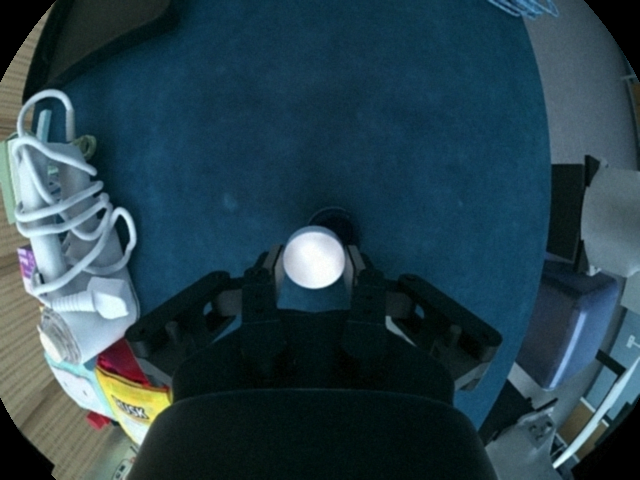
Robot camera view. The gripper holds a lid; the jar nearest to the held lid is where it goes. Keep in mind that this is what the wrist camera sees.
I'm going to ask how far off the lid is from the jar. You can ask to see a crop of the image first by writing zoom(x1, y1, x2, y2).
zoom(220, 180, 370, 330)
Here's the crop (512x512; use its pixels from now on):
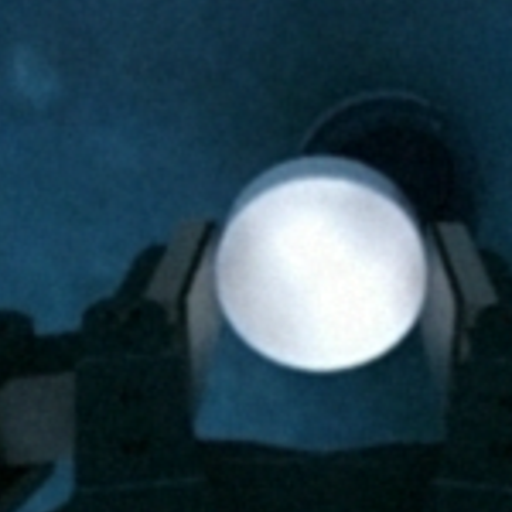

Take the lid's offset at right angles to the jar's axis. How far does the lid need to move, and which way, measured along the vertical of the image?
8.8 mm toward the top

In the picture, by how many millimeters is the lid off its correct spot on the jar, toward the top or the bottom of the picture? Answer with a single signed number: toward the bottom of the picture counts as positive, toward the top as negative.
+8.8 mm

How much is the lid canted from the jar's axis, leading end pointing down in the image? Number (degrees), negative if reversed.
-7.1

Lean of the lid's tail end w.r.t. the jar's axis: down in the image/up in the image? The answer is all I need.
down
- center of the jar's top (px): [394, 205]
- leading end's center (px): [322, 253]
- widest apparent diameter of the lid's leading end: 202 px
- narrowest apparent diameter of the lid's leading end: 186 px
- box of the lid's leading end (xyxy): [221, 155, 423, 342]

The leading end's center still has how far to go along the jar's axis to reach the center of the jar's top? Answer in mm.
Can't tell exactly when looking along the axis: probably 0 to 8 mm. A side view would settle it.
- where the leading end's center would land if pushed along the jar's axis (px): [322, 248]
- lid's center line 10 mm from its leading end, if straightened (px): [322, 267]
